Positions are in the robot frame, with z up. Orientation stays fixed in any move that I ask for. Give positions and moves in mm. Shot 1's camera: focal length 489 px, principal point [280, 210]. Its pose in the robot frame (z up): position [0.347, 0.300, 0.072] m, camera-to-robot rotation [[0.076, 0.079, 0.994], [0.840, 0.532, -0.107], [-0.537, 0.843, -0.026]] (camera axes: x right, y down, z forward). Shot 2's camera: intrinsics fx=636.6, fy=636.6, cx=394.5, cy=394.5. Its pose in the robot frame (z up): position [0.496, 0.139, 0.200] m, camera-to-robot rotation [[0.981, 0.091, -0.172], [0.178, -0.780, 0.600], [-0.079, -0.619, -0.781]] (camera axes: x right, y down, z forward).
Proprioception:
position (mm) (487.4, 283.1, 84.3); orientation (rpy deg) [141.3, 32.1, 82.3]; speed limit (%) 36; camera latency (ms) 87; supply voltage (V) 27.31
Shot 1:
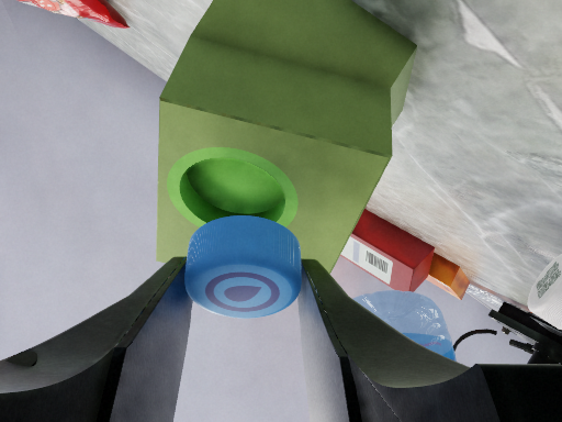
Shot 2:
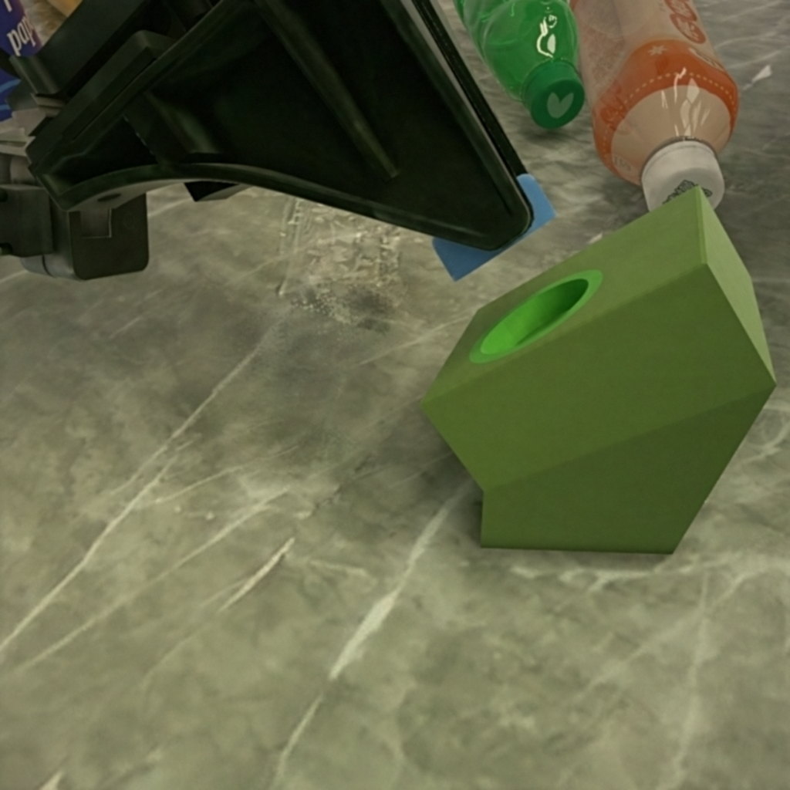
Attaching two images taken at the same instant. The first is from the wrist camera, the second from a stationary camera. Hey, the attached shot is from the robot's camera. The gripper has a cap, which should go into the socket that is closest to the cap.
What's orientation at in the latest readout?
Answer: [141.3, 32.1, 82.3]
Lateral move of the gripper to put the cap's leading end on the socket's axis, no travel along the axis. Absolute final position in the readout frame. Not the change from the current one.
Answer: (485.5, 275.9, 86.3)
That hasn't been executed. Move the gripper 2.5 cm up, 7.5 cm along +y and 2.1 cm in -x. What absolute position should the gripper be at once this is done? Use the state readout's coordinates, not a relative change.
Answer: (466.4, 358.1, 109.3)
